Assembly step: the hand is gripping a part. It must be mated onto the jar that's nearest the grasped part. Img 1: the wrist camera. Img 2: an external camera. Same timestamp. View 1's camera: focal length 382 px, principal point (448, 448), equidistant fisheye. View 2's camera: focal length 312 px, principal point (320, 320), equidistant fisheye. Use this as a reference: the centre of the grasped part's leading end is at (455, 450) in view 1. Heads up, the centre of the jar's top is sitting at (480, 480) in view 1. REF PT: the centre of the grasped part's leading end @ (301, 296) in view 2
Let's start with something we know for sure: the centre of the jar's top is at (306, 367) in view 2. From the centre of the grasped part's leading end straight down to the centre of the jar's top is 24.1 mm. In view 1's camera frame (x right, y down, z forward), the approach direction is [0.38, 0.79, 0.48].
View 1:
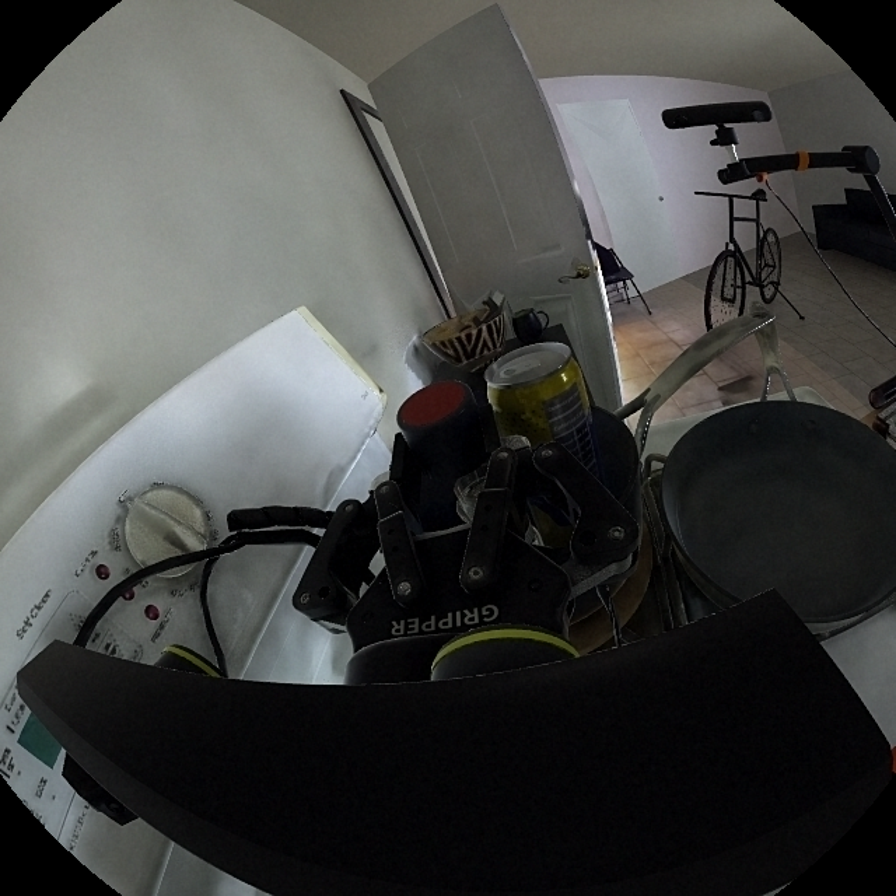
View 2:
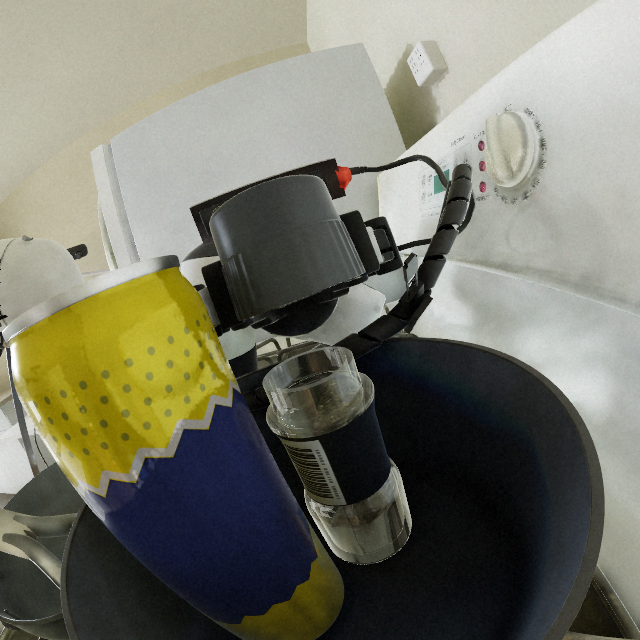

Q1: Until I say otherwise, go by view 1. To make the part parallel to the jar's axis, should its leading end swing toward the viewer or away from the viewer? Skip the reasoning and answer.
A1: toward
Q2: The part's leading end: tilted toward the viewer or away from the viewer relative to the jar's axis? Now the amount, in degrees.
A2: 9° away
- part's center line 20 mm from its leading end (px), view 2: (280, 239)
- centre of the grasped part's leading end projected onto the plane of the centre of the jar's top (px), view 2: (323, 361)
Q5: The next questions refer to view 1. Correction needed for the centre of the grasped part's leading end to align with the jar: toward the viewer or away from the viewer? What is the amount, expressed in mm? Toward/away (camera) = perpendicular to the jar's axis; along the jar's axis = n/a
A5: 2.0 mm toward
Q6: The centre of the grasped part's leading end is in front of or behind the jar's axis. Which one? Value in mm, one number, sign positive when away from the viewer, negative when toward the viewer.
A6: 2.0
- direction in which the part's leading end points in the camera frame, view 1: [0.35, 0.71, 0.61]
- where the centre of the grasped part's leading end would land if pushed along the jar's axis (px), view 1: (470, 483)
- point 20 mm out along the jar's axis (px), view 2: (288, 313)
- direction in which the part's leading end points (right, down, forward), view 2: [0.36, 0.93, 0.11]
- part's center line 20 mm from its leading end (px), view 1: (442, 423)
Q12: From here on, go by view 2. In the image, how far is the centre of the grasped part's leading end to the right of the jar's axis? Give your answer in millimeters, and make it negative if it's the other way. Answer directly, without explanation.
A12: 6.2
